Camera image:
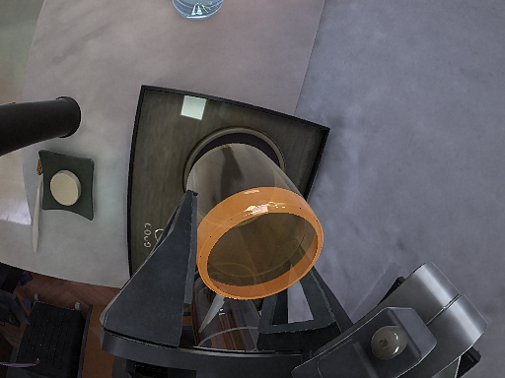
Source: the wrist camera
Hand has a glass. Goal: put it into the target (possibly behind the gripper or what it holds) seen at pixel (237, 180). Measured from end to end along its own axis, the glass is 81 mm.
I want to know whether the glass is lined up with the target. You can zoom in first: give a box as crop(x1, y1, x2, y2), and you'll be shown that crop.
crop(130, 90, 330, 290)
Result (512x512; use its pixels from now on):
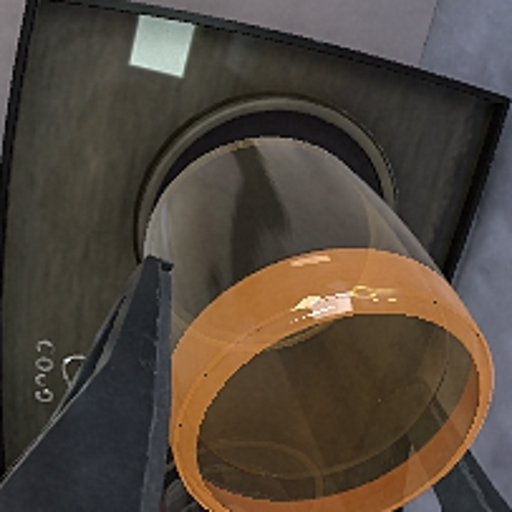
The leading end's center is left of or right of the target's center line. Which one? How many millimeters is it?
left, 7.7 mm
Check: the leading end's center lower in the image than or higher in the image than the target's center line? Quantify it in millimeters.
higher, 2.1 mm
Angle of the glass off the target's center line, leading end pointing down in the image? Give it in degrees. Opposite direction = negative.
-1
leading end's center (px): (263, 252)
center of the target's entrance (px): (273, 232)
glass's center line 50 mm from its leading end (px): (305, 346)
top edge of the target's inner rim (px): (270, 108)
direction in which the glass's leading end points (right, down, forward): [-0.26, -0.43, 0.86]
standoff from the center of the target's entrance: 18.6 mm
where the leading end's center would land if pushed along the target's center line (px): (250, 229)
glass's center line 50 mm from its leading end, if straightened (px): (315, 341)
